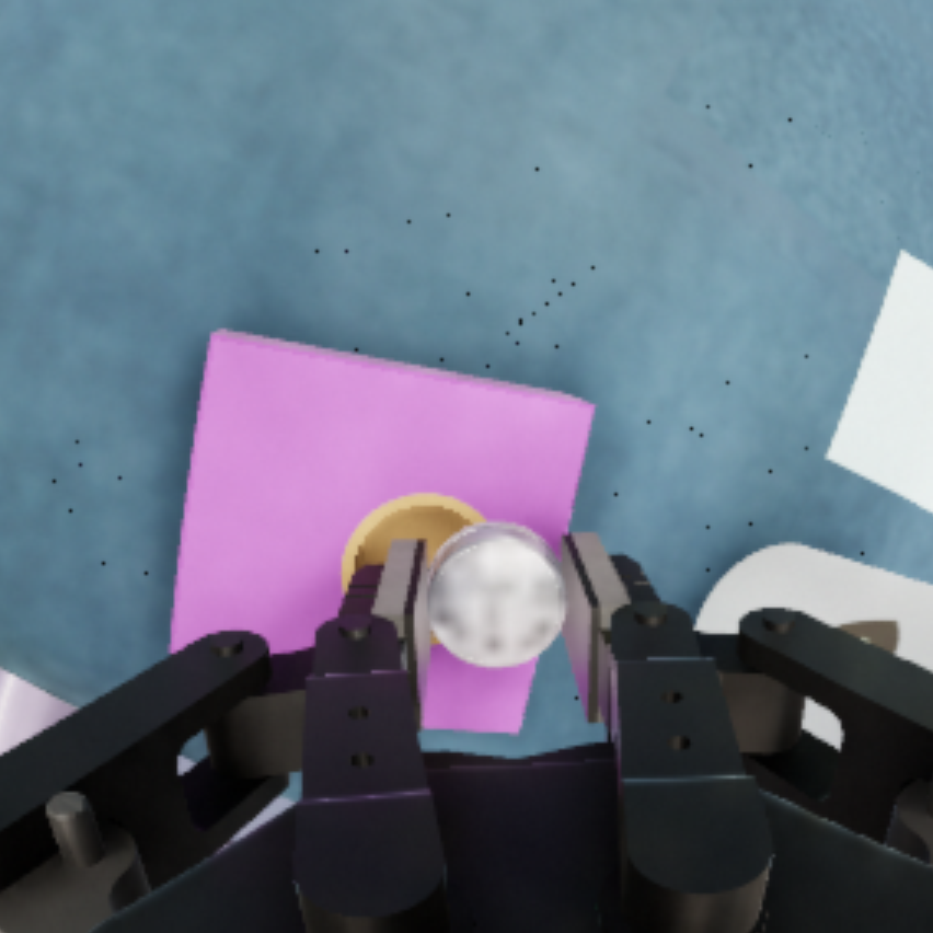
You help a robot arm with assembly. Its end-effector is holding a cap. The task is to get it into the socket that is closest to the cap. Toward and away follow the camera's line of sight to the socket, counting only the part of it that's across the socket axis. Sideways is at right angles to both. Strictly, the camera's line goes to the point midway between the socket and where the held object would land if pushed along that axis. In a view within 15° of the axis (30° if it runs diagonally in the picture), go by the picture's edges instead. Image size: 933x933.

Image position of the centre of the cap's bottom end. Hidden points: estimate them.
[495, 586]
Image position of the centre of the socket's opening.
[423, 572]
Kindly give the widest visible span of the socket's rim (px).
139
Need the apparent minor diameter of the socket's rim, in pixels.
128
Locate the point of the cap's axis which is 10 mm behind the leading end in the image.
[496, 602]
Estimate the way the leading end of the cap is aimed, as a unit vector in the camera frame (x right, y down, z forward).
[-0.02, -0.07, 1.00]
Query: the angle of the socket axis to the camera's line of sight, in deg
22
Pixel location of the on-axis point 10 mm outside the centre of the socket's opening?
[431, 589]
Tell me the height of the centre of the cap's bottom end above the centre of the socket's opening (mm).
7.7
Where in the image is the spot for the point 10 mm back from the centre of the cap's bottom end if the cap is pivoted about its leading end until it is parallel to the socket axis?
[507, 604]
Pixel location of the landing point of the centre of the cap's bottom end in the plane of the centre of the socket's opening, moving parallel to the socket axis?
[486, 573]
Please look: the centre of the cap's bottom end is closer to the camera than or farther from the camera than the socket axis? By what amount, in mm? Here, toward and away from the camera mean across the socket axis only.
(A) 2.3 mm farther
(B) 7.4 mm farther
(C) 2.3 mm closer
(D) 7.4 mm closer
B
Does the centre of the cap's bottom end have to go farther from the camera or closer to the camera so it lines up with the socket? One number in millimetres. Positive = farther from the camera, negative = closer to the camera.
-7.4
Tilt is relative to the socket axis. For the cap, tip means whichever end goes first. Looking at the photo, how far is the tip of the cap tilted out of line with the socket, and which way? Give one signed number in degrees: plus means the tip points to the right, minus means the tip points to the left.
10°
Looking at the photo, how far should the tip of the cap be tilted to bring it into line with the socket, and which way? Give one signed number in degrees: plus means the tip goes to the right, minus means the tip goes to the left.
-10°
